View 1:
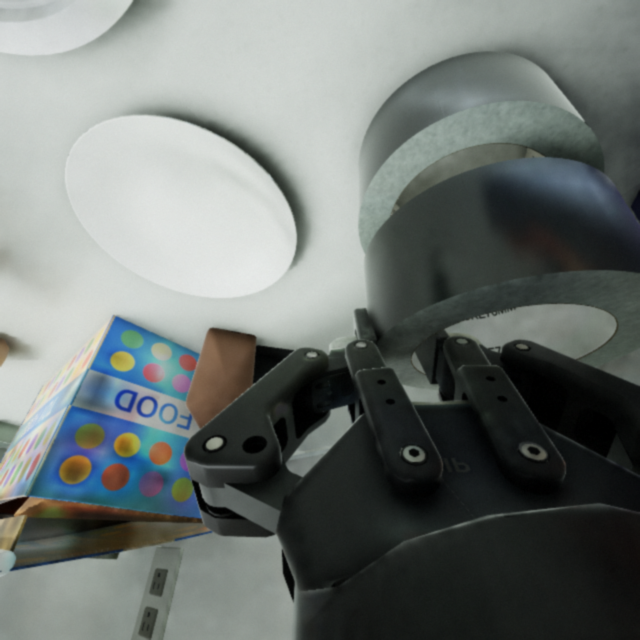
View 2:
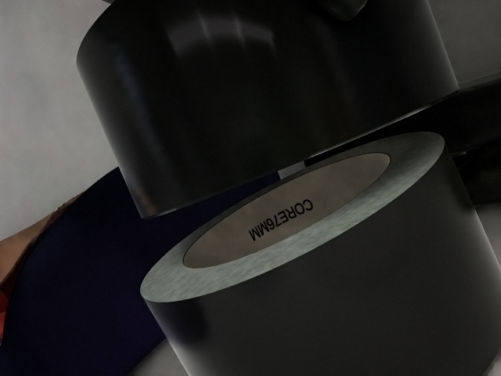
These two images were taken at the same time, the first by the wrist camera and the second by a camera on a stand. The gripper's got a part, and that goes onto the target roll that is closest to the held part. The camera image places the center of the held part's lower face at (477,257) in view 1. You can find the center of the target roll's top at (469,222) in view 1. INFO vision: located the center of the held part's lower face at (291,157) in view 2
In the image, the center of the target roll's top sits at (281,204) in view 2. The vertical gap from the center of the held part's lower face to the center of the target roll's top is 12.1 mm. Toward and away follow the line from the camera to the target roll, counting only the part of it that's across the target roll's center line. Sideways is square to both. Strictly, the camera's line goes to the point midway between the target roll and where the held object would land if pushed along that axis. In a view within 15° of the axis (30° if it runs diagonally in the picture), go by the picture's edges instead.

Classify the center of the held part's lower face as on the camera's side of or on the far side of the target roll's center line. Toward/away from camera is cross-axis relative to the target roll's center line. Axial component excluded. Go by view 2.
Far side

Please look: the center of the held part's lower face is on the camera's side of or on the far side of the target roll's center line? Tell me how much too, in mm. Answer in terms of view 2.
8 mm to the far side

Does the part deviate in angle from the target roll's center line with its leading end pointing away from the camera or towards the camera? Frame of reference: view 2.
Towards

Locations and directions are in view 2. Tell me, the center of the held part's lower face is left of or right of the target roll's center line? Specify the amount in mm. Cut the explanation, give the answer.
11 mm right

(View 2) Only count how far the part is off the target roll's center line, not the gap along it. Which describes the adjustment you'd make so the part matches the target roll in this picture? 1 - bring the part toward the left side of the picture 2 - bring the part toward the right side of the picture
1

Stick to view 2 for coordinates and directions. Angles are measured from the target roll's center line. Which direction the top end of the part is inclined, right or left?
It is inclined to the right.

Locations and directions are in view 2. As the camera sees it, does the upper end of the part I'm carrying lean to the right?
Yes
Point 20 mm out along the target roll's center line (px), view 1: (477,250)
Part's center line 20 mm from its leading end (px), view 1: (486,291)
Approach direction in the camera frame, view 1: [0.05, -0.82, 0.57]
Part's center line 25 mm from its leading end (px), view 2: (265,93)
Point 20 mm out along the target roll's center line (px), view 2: (255,153)
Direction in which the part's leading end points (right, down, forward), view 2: [0.38, 0.92, 0.06]
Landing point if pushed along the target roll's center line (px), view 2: (306,186)
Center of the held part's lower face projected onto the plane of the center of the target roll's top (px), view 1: (472,241)
